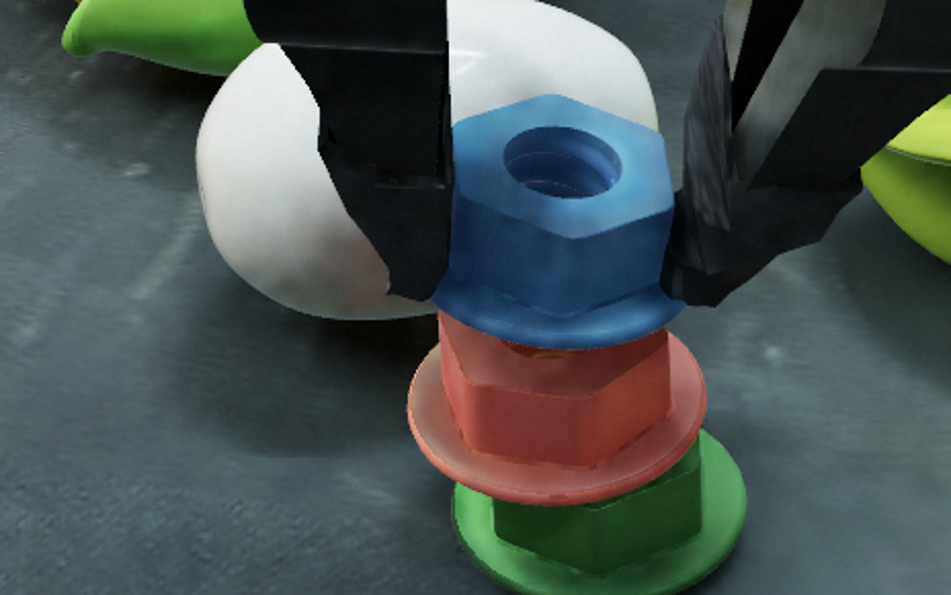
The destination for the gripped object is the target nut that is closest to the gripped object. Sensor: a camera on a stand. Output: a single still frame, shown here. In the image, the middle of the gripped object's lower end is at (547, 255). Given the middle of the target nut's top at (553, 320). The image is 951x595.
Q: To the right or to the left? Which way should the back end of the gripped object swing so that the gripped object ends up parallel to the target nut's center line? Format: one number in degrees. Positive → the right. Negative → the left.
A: -10
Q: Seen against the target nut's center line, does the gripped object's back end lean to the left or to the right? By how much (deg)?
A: 10° right
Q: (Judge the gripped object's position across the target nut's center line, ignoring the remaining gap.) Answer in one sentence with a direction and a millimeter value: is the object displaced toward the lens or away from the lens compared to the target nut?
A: It is displaced 1.6 mm away from the lens.
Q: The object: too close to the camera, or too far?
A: Too far
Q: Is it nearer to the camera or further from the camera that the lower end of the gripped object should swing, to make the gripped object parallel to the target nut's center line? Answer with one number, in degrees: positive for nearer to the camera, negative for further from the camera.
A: -1
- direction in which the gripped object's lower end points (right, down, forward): [-0.08, 0.78, 0.62]
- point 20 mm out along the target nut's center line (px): (545, 181)
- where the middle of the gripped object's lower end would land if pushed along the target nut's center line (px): (550, 312)
